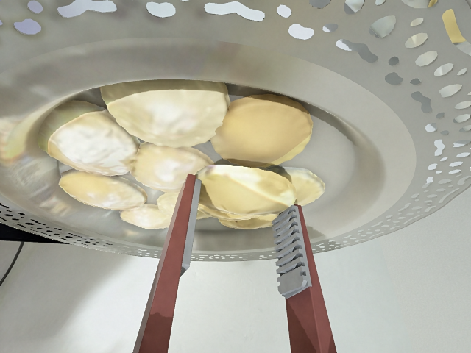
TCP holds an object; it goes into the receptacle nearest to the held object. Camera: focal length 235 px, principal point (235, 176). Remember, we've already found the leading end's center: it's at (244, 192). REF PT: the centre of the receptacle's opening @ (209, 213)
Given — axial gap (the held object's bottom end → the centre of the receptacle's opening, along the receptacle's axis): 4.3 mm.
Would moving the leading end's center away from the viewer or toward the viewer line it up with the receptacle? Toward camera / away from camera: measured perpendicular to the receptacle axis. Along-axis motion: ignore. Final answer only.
away
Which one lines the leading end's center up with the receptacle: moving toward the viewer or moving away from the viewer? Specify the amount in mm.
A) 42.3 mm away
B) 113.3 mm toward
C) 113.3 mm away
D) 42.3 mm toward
A
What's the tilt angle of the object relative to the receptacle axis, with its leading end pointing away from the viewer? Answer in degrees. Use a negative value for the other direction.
1
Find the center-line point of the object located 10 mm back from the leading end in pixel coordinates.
(243, 209)
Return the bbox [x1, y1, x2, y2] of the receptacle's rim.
[10, 82, 383, 251]
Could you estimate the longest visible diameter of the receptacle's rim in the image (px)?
374 px
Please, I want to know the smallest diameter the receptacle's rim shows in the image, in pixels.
169 px
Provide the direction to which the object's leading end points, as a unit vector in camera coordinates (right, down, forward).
[0.08, -0.84, 0.53]
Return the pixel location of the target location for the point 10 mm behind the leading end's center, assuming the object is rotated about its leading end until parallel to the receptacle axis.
(245, 209)
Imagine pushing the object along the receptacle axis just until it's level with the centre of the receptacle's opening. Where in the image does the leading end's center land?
(244, 185)
